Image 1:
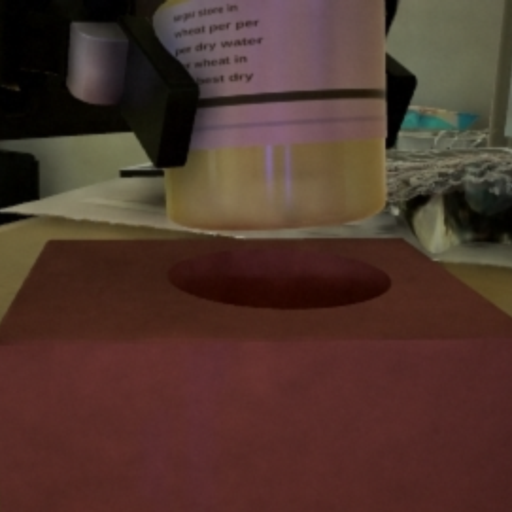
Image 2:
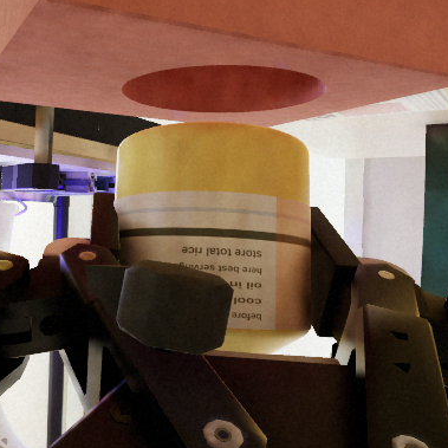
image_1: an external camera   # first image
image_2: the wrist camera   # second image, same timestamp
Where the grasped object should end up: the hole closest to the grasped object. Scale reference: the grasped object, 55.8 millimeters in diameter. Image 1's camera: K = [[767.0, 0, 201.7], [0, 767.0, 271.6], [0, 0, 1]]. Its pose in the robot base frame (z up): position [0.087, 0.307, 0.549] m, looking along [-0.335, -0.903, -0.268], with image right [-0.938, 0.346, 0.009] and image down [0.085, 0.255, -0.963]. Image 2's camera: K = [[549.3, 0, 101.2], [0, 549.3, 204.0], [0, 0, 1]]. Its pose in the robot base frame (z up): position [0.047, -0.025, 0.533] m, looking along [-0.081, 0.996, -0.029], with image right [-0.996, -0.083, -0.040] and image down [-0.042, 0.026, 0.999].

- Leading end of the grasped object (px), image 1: (275, 219)
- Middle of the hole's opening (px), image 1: (278, 275)
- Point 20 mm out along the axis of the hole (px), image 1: (280, 199)
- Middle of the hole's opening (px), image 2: (220, 93)
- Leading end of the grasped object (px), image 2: (210, 145)
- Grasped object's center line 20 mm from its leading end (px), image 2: (208, 212)
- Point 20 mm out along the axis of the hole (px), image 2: (218, 161)
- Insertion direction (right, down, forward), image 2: [0.04, -1.00, 0.03]
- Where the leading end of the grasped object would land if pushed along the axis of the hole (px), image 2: (212, 93)
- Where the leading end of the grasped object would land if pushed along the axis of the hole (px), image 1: (273, 277)
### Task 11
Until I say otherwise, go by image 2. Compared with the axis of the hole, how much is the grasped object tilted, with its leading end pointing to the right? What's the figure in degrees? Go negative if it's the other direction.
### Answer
0
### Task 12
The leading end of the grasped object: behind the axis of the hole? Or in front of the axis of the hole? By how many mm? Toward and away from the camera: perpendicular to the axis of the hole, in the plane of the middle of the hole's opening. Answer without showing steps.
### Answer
1 mm behind
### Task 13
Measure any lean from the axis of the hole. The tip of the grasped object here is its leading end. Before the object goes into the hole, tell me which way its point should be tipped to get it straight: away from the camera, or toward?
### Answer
Toward
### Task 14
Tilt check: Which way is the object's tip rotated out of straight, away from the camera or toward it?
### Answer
The tip is rotated 7° away from the camera.
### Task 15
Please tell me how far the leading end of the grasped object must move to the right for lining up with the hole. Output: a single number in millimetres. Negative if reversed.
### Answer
2
